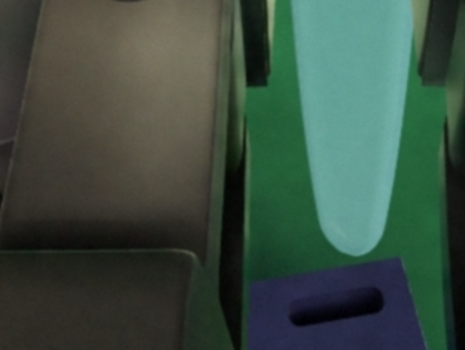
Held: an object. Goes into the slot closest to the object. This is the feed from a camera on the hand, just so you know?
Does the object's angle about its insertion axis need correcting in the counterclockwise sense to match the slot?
Yes.

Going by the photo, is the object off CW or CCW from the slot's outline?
It's off 37° CW.

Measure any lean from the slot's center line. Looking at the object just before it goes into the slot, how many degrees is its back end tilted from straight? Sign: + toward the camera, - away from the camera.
-11°

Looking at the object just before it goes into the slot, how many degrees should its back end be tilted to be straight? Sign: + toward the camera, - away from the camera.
+11°

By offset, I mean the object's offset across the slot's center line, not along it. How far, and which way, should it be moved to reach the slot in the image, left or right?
2.3 mm left

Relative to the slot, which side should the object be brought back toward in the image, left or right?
Left

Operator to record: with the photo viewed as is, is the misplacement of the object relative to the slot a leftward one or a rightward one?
Rightward
